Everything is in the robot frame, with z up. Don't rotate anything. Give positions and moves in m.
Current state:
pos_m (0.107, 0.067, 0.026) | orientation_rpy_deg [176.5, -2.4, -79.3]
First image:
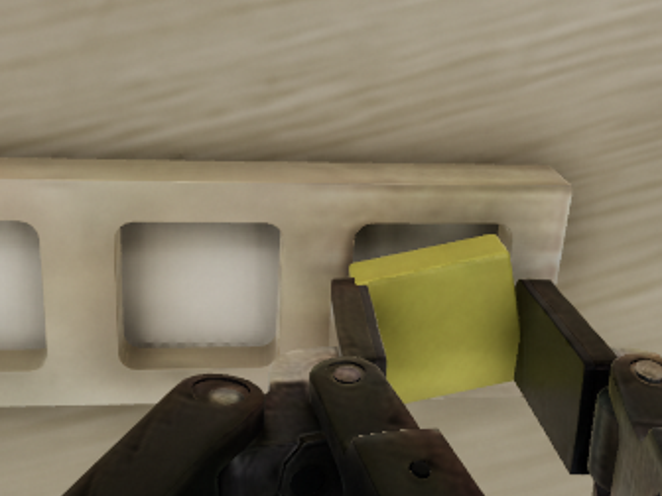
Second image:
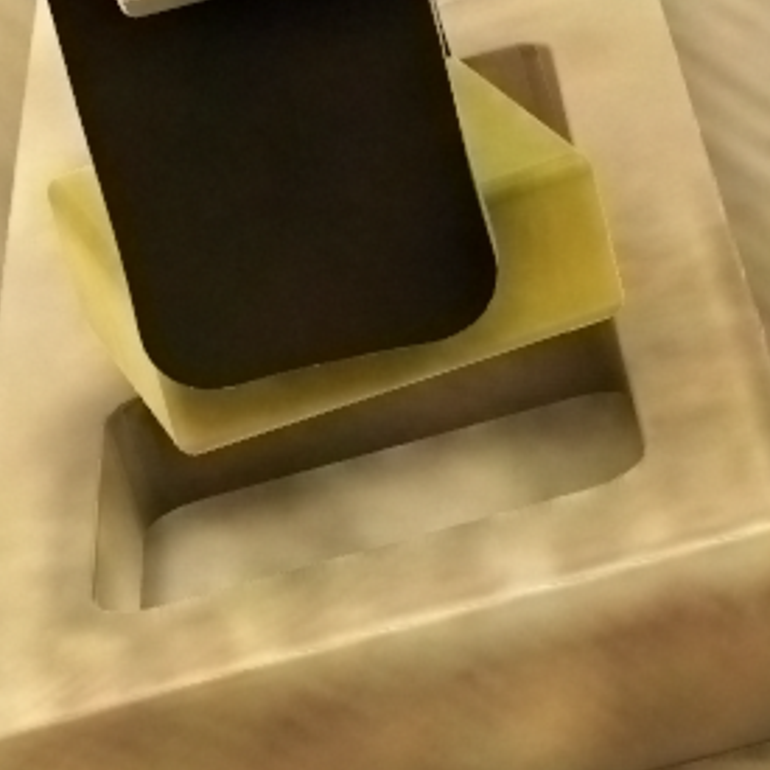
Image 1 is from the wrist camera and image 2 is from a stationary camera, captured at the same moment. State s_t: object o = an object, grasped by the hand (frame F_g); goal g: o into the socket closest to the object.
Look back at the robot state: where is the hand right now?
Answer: (0.107, 0.067, 0.026)
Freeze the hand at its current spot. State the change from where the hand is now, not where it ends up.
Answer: (0.000, 0.000, 0.000)
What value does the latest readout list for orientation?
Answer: [176.5, -2.4, -79.3]
